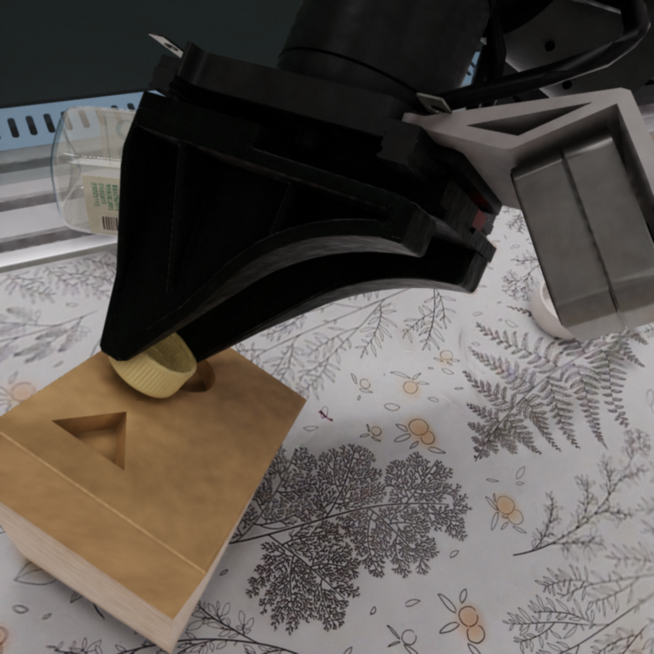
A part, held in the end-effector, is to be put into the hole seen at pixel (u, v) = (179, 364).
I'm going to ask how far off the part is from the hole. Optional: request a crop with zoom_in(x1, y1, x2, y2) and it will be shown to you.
zoom_in(0, 260, 330, 590)
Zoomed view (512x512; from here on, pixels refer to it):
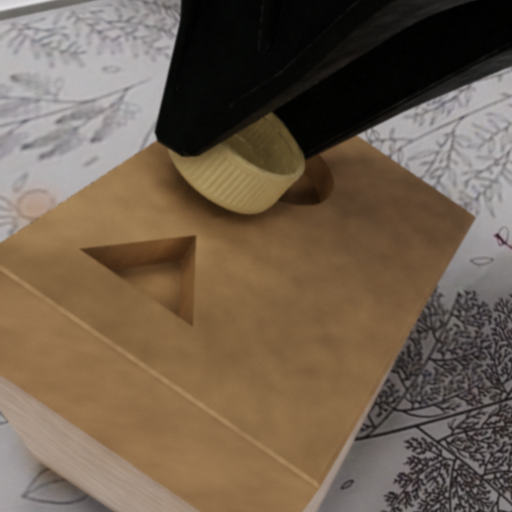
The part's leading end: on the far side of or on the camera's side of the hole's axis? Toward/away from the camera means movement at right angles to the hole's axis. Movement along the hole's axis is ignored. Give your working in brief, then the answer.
Leading end at (218, 170), hole at (278, 162)
Gap along the axis ≈ 4.9 mm
Pushed straight in, it lands at (210, 185)
Its miss has a component of 51.5 px towards the camera
Scale that way ≈ 2.25 px/mm
Offset = 51.5 / 2.25 = 22.9 mm
Answer: Camera's side
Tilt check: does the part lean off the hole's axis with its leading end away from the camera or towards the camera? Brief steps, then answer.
If it were straight, the part would be seen about 56° from end-on
It's seen about 61° from end-on
Its rear end leans 61 - 56 = 5° away from the camera, so its leading end points towards the camera
Answer: Towards
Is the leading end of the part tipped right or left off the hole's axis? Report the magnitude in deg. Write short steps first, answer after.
Leading end at (218, 170)
10 mm back along its center line: (244, 141)
If it were straight, that would be at (236, 138)
The difference has a component of 8.1 px right
At about 4.36 px/mm, that's 8.1 / 4.36 = 1.9 mm
Its rear end leans asin(1.9 / 10) = 11° that way, so its leading end points left
Answer: Left, 11 degrees
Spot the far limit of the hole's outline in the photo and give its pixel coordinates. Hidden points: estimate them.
(293, 135)
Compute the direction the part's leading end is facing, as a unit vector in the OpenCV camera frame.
[-0.67, 0.69, 0.26]
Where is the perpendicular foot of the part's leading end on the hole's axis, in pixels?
(286, 149)
